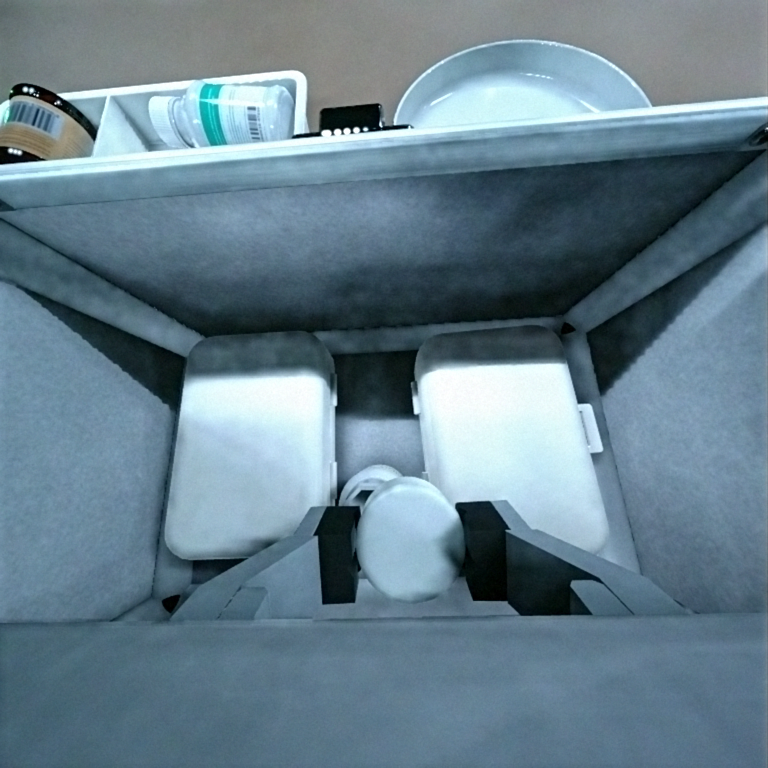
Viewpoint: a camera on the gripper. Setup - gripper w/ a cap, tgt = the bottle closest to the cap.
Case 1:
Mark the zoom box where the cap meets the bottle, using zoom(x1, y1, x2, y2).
zoom(310, 460, 500, 650)
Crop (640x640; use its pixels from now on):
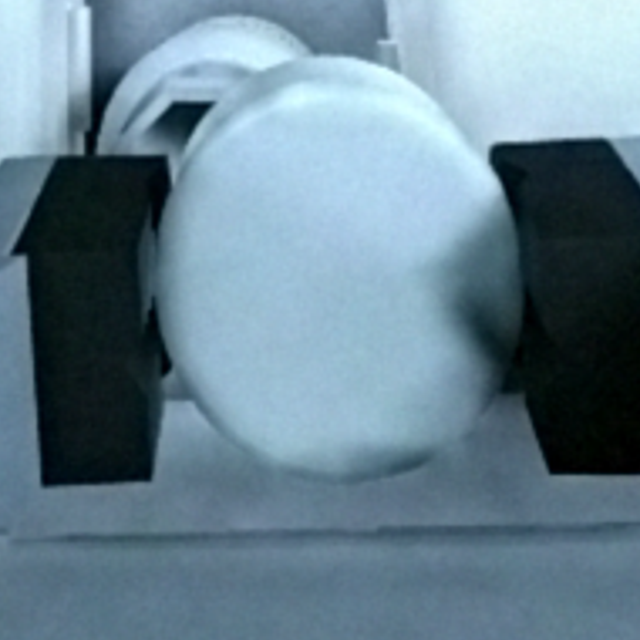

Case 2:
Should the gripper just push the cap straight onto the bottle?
No. Swing the cap's back end 2.8° up in the image, pivoting on its leading end. Shift the cap 13.0 mm left and 1.9 mm down in the image. Then guide it straight on.

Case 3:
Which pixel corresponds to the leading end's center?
[327, 220]

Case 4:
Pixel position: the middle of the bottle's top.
[206, 194]

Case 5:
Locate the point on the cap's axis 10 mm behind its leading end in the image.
[335, 259]

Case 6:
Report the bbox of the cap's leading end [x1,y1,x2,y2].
[170, 54, 486, 396]

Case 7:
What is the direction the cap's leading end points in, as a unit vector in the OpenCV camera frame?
[0.02, 0.19, 0.98]

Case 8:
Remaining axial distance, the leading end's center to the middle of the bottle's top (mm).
Can't tell exactly from nearly end-on: probably 11 to 24 mm. A look from the side would help.

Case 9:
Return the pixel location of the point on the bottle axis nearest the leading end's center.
[189, 240]

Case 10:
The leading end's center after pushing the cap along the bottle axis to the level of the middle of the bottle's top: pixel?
[322, 177]

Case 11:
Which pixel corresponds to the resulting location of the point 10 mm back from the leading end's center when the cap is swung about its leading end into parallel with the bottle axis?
[332, 253]
